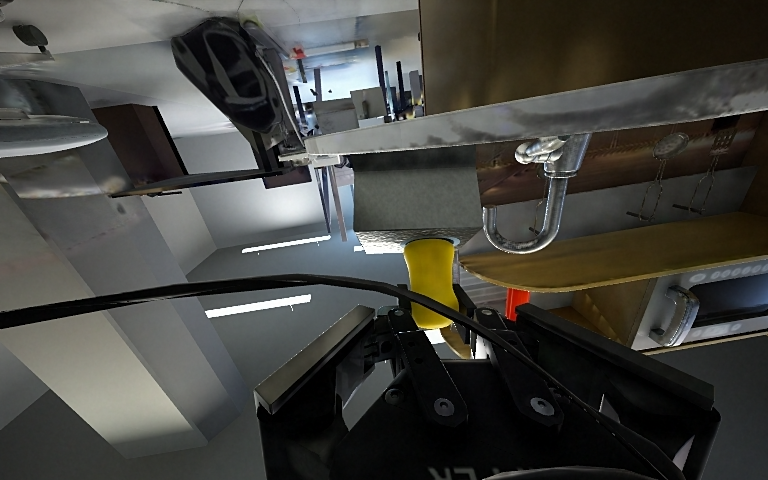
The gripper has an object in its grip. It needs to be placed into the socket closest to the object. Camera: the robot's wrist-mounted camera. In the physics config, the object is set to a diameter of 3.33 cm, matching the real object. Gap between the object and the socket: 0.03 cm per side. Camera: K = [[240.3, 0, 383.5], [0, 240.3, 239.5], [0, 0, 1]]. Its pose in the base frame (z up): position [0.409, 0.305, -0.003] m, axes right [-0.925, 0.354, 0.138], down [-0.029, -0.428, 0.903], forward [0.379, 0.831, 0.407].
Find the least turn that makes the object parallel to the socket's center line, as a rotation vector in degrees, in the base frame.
[-5, 1, 0]
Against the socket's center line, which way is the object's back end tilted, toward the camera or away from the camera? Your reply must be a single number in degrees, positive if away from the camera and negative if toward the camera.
-5
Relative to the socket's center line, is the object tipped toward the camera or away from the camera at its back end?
toward
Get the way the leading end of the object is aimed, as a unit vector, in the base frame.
[0.16, 0.69, -0.71]
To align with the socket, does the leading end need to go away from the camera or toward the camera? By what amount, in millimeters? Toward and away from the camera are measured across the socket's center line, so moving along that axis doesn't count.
Hard to tell from this view: probably between 0.0 mm and 12.0 mm away. A closer look or another angle would help.
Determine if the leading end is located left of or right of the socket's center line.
left
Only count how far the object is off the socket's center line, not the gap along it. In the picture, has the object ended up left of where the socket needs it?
Yes
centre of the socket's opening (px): [429, 244]
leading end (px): [427, 246]
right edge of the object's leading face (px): [453, 244]
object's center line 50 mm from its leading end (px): [433, 325]
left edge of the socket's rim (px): [404, 245]
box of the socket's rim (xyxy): [405, 237, 454, 249]
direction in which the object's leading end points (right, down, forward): [0.00, -0.94, 0.35]
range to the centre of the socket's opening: 17.2 cm
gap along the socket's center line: 3.2 mm
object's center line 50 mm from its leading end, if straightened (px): [433, 325]
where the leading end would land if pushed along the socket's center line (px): [427, 241]
